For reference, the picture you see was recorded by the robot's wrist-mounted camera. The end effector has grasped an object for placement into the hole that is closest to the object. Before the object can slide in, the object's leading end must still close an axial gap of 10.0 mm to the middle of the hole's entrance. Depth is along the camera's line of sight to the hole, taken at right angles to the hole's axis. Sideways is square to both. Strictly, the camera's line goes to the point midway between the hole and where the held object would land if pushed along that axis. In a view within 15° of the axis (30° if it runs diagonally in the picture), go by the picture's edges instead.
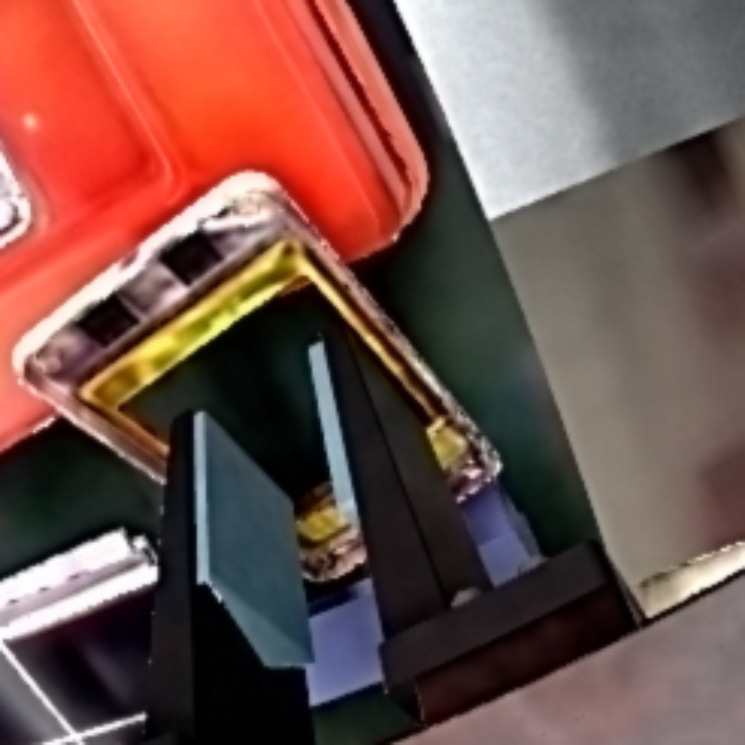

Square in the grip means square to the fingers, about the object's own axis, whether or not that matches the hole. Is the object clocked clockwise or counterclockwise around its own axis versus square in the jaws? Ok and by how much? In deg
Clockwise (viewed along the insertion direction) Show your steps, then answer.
Across its leading end, its midline runs from [324, 576] to [497, 465]
Square in the fingers, that would run from [321, 567] to [501, 474]
So it's rolled about 6° counterclockwise
Answer: 6 degrees counterclockwise
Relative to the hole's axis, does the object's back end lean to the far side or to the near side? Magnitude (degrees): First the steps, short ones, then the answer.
If it were straight, the object would be seen about 36° from end-on
It's seen about 34° from end-on
Its back end leans 36 - 34 = 2° to the near side, so its leading end points to the far side
Answer: 2 degrees to the near side
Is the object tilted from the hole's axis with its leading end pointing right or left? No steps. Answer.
Right
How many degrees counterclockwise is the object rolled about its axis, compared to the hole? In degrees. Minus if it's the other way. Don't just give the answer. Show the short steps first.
Across its leading end, its midline runs from [324, 576] to [497, 465]
Matched to the hole, that would run from [320, 566] to [501, 475]
So it's rolled about 7° counterclockwise
Answer: 7
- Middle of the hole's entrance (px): [339, 572]
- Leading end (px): [409, 523]
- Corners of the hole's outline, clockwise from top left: [239, 597], [438, 512], [449, 543], [244, 628]
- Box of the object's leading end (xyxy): [325, 462, 498, 582]
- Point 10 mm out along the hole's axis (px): [321, 553]
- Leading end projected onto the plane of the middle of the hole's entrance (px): [425, 543]
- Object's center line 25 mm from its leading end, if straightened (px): [363, 463]
